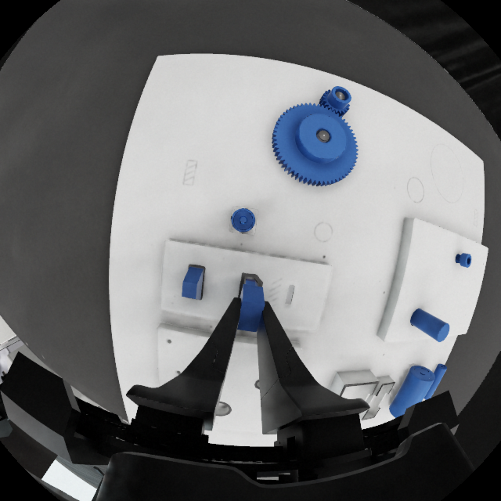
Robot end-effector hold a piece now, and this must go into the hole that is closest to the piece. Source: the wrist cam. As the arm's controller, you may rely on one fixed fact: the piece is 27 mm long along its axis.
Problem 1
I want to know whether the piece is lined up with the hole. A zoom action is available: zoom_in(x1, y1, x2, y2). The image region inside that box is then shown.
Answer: zoom_in(180, 250, 280, 350)
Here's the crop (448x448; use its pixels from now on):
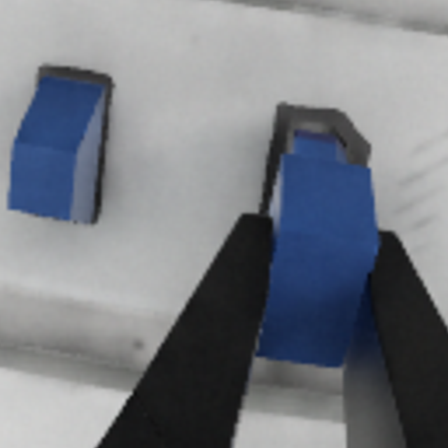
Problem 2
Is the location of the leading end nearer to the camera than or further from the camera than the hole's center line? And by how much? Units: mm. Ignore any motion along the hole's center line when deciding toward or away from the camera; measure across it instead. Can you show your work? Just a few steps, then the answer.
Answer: Leading end at (310, 181), hole at (314, 183)
Gap along the axis ≈ 3.6 mm
Pushed straight in, it lands at (309, 174)
Its miss has a component of 9.9 px nearer to the camera
Scale that way ≈ 6.38 px/mm
Offset = 9.9 / 6.38 = 1.6 mm
=> Nearer, 1.6 mm
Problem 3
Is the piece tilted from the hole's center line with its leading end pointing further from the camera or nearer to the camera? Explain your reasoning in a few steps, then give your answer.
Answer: If it were straight, the piece would be seen about 18° from end-on
It's seen about 34° from end-on
Its back end leans 34 - 18 = 16° further from the camera, so its leading end points nearer to the camera
=> Nearer
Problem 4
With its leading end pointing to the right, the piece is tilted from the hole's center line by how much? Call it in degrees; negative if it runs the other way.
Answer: 2
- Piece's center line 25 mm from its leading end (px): (311, 293)
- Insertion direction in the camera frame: [-0.03, -0.12, 0.99]
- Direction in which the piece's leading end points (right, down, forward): [-0.01, -0.40, 0.92]
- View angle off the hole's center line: 18 degrees
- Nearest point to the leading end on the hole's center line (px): (314, 191)
